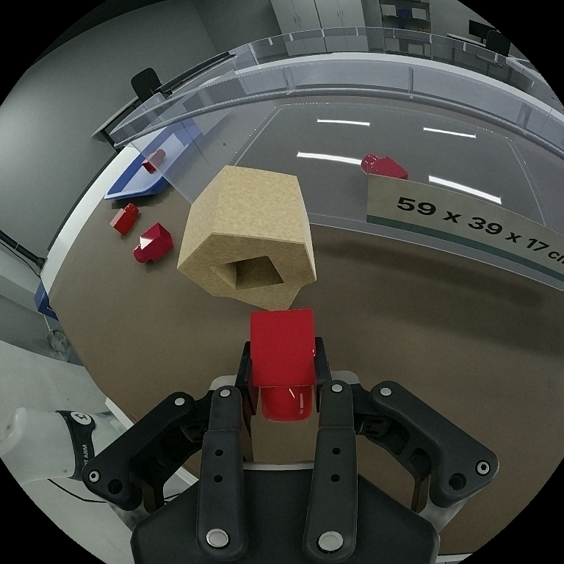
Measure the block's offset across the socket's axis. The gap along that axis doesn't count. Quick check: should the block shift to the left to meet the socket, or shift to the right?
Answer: It should shift to the left.
